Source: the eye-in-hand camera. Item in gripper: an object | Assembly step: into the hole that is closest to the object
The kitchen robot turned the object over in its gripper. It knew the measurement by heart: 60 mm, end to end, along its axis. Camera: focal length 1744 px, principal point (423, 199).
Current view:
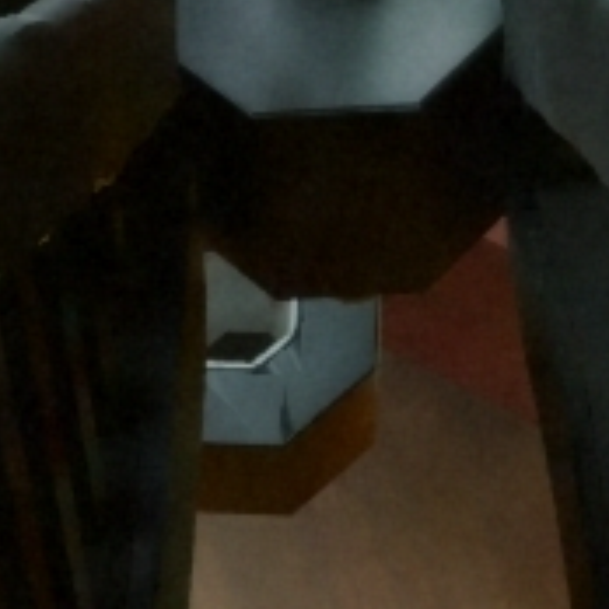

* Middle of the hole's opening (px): (232, 304)
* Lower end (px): (354, 272)
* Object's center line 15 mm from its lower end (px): (343, 133)
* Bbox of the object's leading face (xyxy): [307, 232, 401, 313]
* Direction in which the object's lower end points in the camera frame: [0.01, 0.54, 0.84]
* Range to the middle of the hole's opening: 11.9 cm
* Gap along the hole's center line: 10 mm
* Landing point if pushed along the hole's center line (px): (356, 333)
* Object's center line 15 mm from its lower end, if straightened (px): (351, 160)
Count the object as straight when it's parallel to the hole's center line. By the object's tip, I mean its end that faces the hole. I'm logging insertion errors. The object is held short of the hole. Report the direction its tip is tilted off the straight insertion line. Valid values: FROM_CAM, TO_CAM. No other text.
TO_CAM
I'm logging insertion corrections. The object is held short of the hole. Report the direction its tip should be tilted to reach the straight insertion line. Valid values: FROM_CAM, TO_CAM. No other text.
FROM_CAM
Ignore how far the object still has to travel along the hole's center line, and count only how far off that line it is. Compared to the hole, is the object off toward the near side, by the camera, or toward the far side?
Toward the near side, 3 mm.
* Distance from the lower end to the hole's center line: 9 mm
